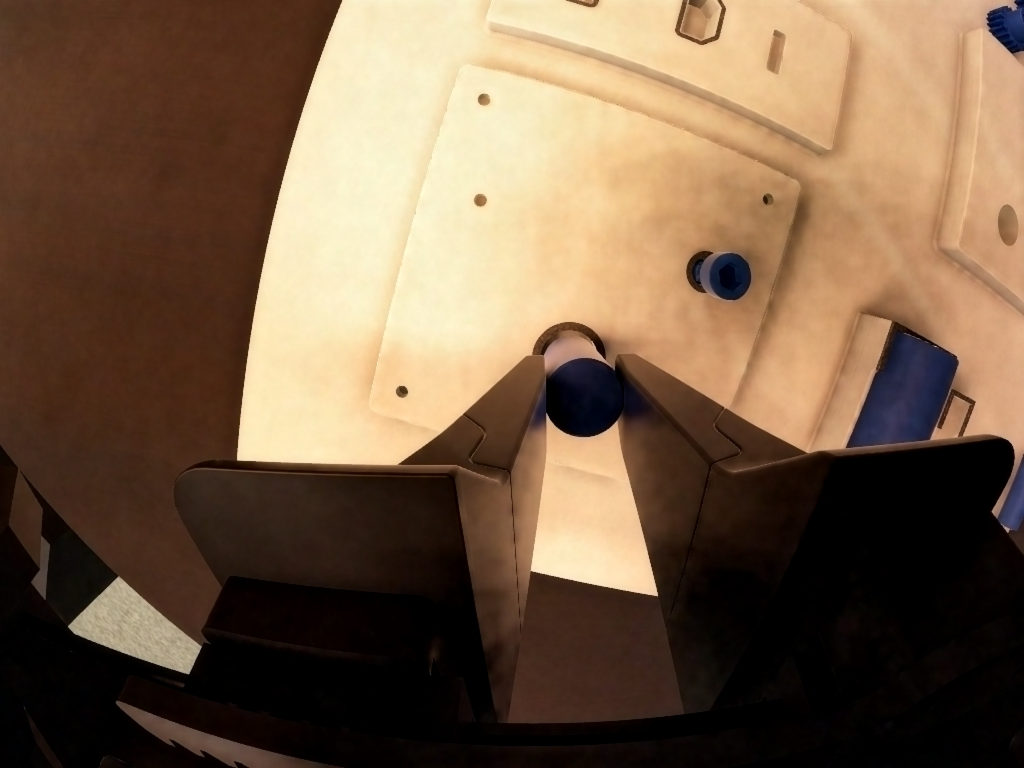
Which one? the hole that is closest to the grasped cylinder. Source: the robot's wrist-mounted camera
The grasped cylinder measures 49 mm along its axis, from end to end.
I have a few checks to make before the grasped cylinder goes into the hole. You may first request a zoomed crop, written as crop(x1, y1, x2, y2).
crop(480, 280, 650, 450)
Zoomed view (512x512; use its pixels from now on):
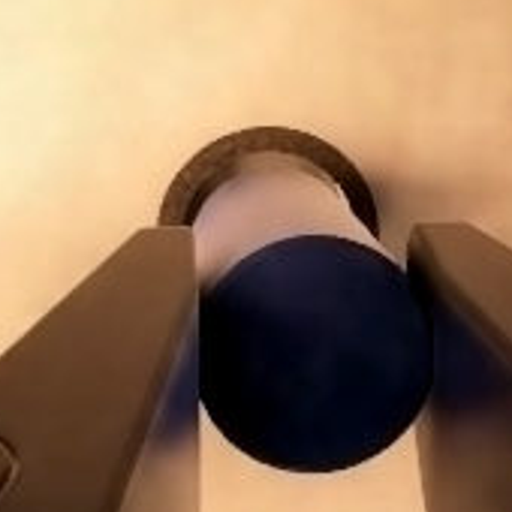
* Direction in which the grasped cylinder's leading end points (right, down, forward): [0.05, -0.18, 0.98]
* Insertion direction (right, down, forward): [0.01, -0.26, 0.97]

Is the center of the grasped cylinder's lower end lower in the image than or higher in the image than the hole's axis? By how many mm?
0 mm
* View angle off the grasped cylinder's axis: 9°
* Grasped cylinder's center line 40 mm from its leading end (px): (306, 329)

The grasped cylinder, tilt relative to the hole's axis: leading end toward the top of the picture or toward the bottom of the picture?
Down

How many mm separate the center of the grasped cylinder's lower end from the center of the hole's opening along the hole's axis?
Hard to tell from nearly end-on: roughly 0 to 12 mm. A look from the side would settle it.
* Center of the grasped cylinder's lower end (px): (273, 249)
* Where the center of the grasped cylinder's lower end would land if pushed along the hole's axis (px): (270, 242)

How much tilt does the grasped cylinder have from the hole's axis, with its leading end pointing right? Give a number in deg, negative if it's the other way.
+3

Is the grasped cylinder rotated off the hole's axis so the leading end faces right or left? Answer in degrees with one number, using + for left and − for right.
-3
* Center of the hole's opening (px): (268, 237)
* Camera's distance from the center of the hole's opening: 15.0 cm
